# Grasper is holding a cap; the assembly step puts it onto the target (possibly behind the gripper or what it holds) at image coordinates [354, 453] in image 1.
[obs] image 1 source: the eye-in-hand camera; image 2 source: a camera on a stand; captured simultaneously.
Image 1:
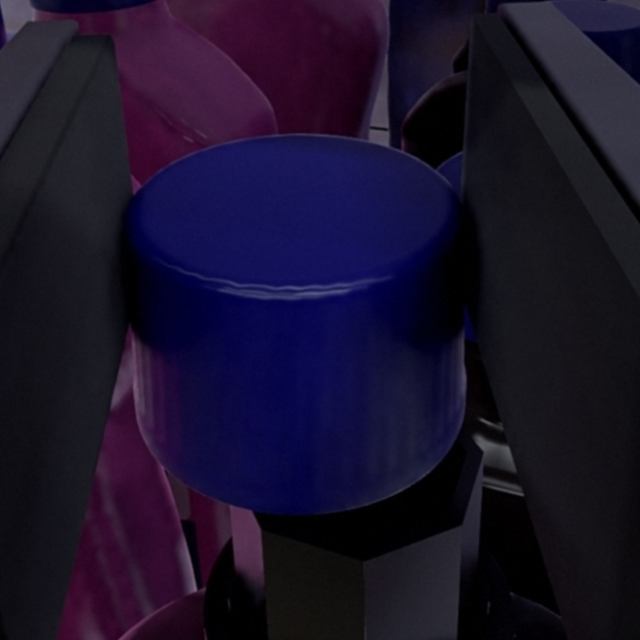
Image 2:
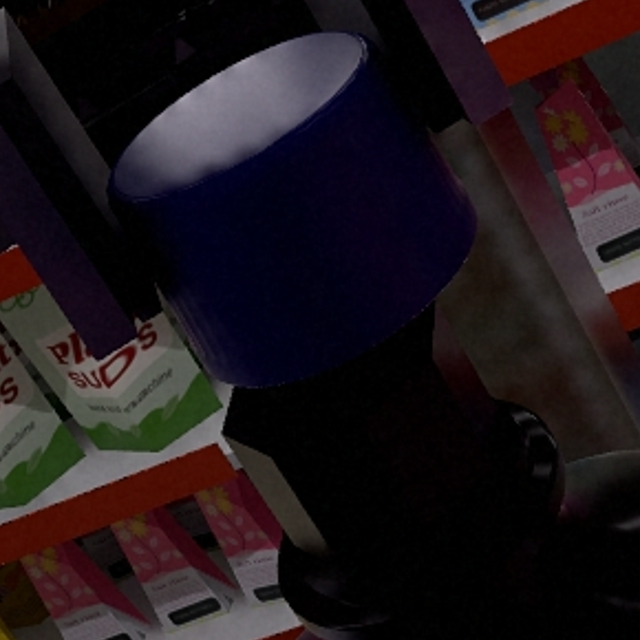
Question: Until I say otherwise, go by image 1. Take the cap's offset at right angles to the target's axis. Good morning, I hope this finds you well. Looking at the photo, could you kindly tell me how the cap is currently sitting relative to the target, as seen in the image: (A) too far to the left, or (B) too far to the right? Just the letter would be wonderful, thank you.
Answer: A

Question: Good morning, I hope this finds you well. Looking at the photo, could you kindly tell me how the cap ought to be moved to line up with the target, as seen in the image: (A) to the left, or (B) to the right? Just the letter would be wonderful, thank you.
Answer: B

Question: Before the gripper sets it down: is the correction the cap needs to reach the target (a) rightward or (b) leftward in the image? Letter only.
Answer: a
